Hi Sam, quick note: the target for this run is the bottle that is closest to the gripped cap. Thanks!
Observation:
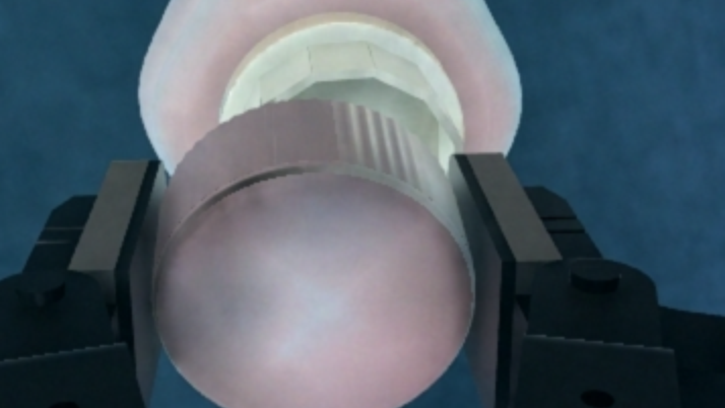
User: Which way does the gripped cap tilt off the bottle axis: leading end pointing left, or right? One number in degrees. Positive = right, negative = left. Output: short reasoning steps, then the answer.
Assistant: Leading end at [307, 231]
10 mm back along its center line: [310, 273]
If it were straight, that would be at [312, 264]
The difference has a component of 2.9 px left
At about 7.91 px/mm, that's 2.9 / 7.91 = 0.4 mm
Its rear end leans asin(0.4 / 10) = 2° that way, so its leading end points right
So: 2

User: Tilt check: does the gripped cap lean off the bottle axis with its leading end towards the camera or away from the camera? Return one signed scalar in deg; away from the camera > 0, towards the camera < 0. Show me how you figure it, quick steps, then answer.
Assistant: Leading end at [307, 231]
10 mm back along its center line: [310, 273]
If it were straight, that would be at [312, 264]
The difference has a component of 9.0 px away from the camera
At about 7.08 px/mm, that's 9.0 / 7.08 = 1.3 mm
Its rear end leans asin(1.3 / 10) = 7° that way, so its leading end points towards the camera
So: -7
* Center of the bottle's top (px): [350, 179]
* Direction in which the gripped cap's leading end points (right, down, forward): [-0.02, -0.48, 0.88]
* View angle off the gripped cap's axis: 33 degrees

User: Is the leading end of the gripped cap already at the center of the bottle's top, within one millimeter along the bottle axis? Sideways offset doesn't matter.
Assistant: No
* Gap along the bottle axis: 15.2 mm
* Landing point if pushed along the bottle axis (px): [302, 187]
